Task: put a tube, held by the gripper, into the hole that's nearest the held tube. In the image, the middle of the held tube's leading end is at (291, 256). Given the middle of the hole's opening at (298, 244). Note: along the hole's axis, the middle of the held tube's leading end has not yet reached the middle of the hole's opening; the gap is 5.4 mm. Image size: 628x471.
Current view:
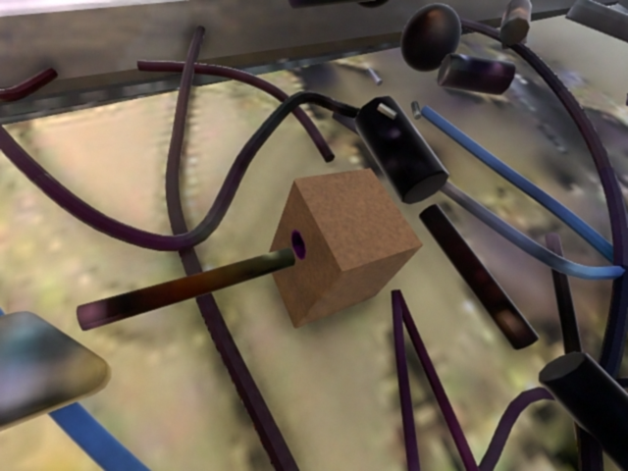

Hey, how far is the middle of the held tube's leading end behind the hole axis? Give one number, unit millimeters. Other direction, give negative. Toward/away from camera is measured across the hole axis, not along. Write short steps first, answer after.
Leading end at (291, 256), hole at (298, 244)
Gap along the axis ≈ 5.4 mm
Pushed straight in, it lands at (308, 251)
Its miss has a component of 8.6 px toward the viewer
Scale that way ≈ 1.49 px/mm
Offset = 8.6 / 1.49 = 5.8 mm
Answer: -5.8
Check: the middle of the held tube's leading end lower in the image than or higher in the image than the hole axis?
Lower
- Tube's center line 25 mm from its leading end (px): (192, 283)
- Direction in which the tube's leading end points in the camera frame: [0.86, -0.21, 0.47]
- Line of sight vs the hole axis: 66 deg
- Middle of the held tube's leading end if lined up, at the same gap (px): (281, 249)
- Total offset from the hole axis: 6.4 mm
